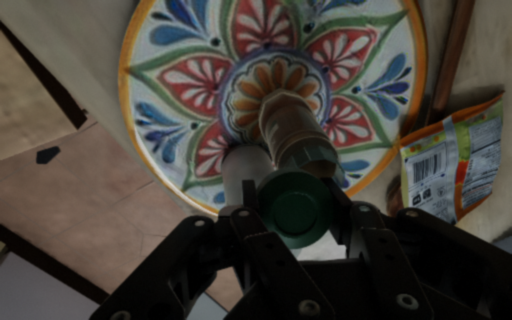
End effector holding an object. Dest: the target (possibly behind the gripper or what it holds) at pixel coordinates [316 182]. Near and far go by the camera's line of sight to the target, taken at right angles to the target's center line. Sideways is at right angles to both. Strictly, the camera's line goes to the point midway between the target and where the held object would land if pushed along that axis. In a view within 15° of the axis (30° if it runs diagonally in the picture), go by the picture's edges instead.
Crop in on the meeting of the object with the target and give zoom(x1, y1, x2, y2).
zoom(190, 100, 390, 300)
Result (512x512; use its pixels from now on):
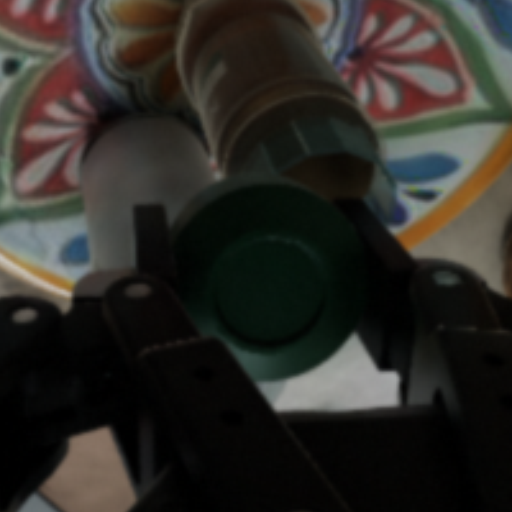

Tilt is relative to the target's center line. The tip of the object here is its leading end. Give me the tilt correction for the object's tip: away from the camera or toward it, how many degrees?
Toward the camera, 22°

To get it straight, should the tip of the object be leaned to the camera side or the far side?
Lean it 22° to the camera side.

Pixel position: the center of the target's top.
(325, 211)

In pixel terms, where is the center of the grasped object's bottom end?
(254, 262)

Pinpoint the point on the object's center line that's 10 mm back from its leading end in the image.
(262, 277)

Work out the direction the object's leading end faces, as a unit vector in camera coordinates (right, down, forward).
[-0.06, -0.17, 0.98]

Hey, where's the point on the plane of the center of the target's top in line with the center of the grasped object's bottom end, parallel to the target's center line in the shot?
(244, 232)
